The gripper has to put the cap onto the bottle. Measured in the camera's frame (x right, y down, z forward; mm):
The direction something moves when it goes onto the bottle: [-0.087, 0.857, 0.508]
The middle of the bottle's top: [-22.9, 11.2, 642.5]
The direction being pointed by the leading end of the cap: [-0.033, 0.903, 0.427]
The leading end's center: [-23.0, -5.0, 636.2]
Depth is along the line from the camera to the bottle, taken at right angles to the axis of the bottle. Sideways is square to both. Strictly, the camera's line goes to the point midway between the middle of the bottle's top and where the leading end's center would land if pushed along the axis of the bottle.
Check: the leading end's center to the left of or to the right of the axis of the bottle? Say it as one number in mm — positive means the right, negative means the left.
-1.7

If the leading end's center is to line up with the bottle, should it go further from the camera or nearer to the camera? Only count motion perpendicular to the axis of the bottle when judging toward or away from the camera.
nearer

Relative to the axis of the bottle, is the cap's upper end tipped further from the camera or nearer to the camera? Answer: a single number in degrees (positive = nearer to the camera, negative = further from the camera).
-5.3

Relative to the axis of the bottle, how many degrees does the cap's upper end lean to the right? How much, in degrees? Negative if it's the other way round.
-3.1
